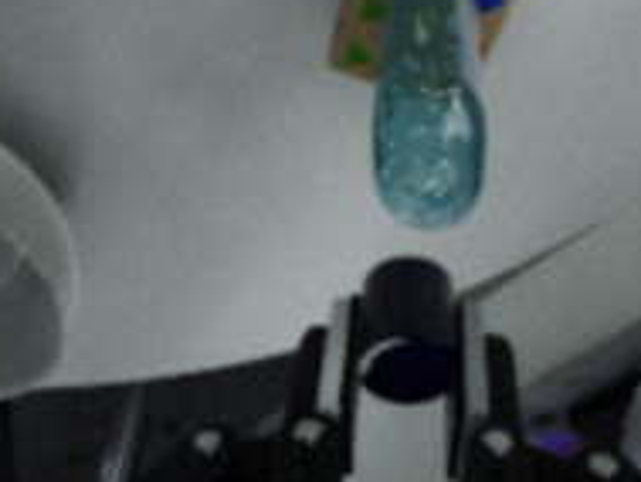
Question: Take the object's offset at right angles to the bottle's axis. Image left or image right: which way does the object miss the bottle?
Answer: Image left

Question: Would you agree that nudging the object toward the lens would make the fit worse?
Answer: No
